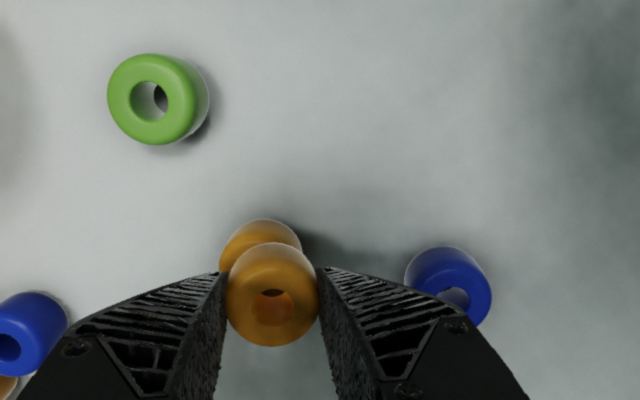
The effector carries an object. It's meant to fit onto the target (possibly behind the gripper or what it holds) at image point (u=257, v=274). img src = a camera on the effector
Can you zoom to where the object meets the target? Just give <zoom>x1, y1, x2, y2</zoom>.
<zoom>160, 180, 370, 390</zoom>
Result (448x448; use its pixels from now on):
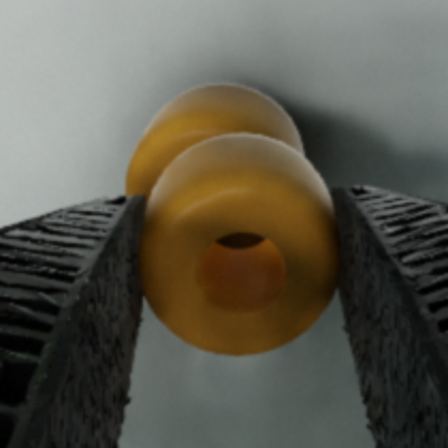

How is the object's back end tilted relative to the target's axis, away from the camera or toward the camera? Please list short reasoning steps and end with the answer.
Leading end at (239, 212)
10 mm back along its center line: (240, 242)
If it were straight, that would be at (229, 244)
The difference has a component of 5.2 px toward the camera
At about 6.26 px/mm, that's 5.2 / 6.26 = 0.8 mm
Its back end leans asin(0.8 / 10) = 5° that way, so its leading end points away from the camera
=> Toward

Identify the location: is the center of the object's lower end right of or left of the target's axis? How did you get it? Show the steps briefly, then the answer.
Leading end at (239, 212), target at (207, 201)
Gap along the axis ≈ 3.2 mm
Pushed straight on, it lands at (242, 203)
Its miss has a component of 33.6 px right
Scale that way ≈ 6.44 px/mm
Offset = 33.6 / 6.44 = 5.2 mm
=> Right

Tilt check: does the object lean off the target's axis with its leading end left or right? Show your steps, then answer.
Leading end at (239, 212)
10 mm back along its center line: (240, 242)
If it were straight, that would be at (229, 244)
The difference has a component of 9.8 px right
At about 7.02 px/mm, that's 9.8 / 7.02 = 1.4 mm
Its back end leans asin(1.4 / 10) = 8° that way, so its leading end points left
=> Left
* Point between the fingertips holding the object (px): (240, 219)
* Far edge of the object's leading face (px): (213, 288)
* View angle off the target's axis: 28°
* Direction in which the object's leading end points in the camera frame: [-0.12, -0.26, 0.96]
